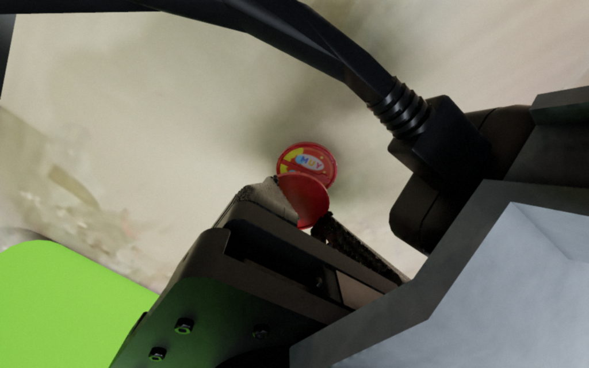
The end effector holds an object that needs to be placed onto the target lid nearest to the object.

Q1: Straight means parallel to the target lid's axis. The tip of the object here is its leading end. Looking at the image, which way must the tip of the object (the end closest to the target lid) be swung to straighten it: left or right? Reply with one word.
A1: right

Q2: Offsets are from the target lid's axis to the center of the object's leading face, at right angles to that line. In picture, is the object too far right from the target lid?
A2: No

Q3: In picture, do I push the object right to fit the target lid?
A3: Yes

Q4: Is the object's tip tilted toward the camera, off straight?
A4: No.

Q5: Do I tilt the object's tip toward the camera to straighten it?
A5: Yes.

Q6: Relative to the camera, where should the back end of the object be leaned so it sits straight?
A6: Away from the camera

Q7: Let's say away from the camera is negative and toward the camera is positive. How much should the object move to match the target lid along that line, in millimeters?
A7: +7.1 mm

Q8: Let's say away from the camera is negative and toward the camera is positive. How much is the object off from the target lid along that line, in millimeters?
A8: -7.1 mm
